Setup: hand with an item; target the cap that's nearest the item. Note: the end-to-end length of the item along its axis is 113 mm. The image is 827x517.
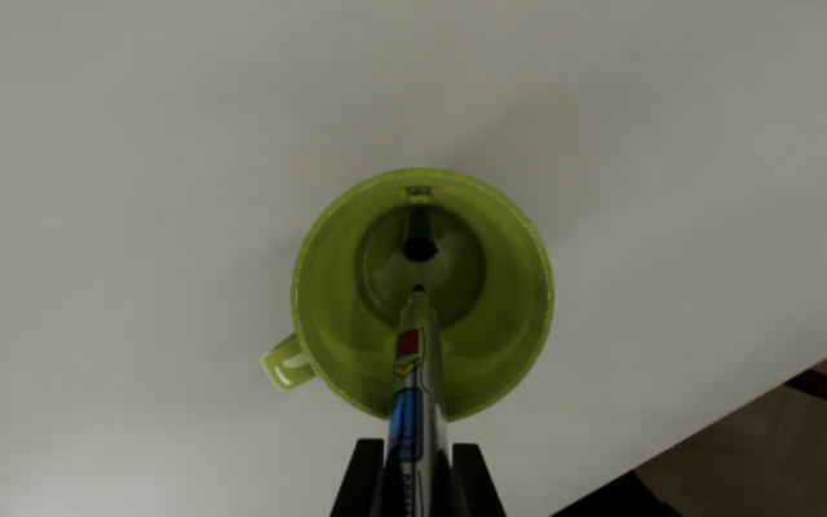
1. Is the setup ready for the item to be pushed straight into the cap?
Yes. It's lined up and straight, so guide it straight in.
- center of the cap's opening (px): (419,249)
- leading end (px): (418,286)
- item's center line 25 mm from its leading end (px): (418,331)
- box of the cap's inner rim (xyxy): [404, 237, 433, 260]
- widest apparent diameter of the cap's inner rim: 29 px
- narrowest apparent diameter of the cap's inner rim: 23 px
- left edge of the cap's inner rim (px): (404,249)
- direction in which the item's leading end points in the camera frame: [0.02, -0.64, 0.77]
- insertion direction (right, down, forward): [0.02, -0.64, 0.77]
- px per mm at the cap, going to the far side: 1.5
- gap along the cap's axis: 24.5 mm
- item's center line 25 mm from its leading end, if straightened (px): (418,331)
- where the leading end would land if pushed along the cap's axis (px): (418,252)
